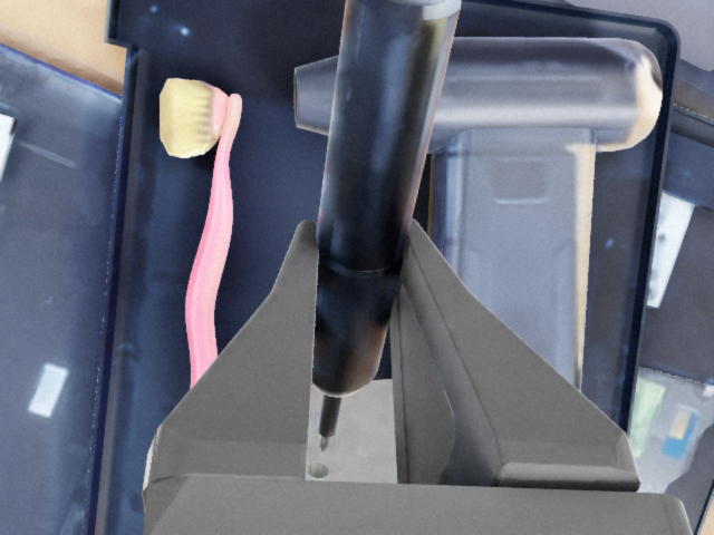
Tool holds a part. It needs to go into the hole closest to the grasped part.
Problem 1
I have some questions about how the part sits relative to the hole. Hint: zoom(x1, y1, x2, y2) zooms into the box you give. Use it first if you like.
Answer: zoom(250, 320, 440, 510)
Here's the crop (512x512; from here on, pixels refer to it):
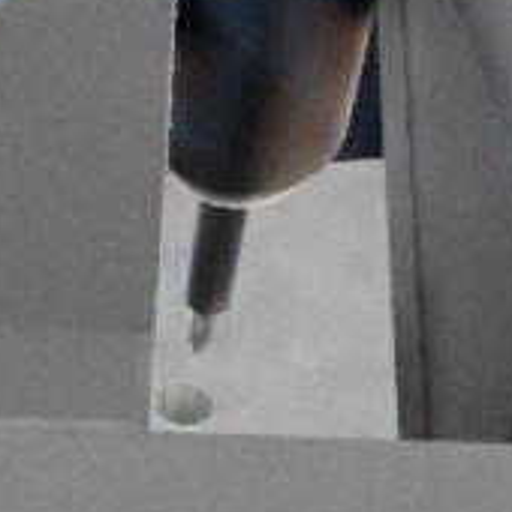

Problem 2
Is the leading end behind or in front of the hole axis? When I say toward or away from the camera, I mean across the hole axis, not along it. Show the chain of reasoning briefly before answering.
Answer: Leading end at (197, 352), hole at (183, 404)
Gap along the axis ≈ 9.0 mm
Pushed straight in, it lands at (185, 418)
Its miss has a component of 13.7 px toward the viewer
Scale that way ≈ 6.96 px/mm
Offset = 13.7 / 6.96 = 2.0 mm
So: in front

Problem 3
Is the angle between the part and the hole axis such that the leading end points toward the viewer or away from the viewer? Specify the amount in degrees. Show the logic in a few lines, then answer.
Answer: If it were straight, the part would be seen about 48° from end-on
It's seen about 34° from end-on
Its rear end leans 48 - 34 = 14° toward the viewer, so its leading end points away from the viewer
So: away, 14°

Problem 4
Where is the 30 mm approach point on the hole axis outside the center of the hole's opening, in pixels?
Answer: (224, 174)

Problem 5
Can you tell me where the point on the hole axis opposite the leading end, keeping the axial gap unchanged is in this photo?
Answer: (195, 338)
